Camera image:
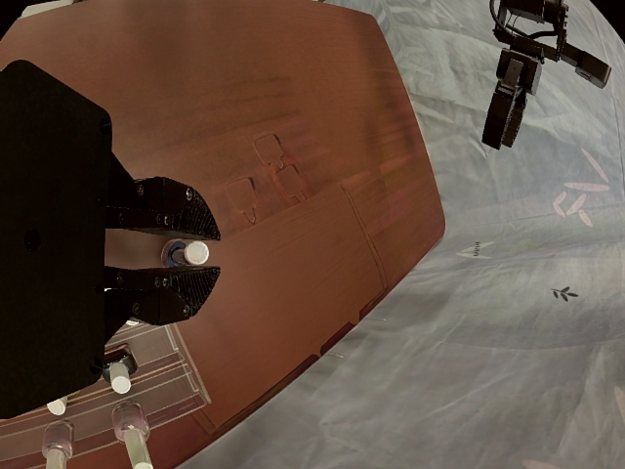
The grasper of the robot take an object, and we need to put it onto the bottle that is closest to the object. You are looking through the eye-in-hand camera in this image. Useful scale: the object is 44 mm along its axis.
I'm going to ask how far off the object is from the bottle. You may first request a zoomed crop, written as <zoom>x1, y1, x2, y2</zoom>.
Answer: <zoom>150, 210, 250, 310</zoom>
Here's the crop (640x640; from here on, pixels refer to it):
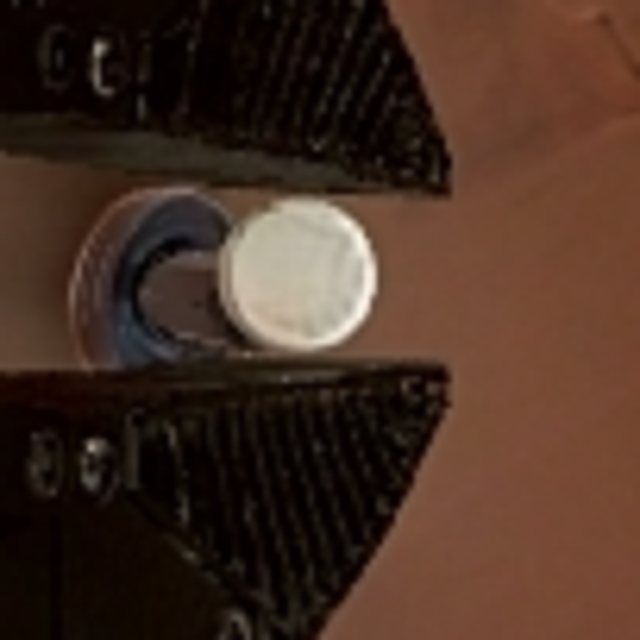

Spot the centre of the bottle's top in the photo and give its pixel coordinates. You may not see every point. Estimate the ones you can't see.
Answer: [252, 303]

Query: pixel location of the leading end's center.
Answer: [288, 276]

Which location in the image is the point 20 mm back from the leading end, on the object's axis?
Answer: [293, 276]

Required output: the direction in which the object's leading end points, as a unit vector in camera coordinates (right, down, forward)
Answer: [-0.42, 0.06, 0.91]

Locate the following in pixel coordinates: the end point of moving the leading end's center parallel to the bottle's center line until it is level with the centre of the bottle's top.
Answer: [236, 273]

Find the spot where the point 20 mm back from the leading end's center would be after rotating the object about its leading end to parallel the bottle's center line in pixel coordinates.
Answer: [339, 279]

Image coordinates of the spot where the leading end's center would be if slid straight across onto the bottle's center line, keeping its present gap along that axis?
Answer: [307, 309]

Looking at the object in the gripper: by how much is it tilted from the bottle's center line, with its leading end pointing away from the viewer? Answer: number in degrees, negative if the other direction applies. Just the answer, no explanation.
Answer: 15

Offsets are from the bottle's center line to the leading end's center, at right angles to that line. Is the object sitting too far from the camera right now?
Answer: No

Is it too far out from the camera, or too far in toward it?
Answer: Too far in toward the camera, 3 mm.

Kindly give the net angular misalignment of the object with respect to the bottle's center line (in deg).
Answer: 15
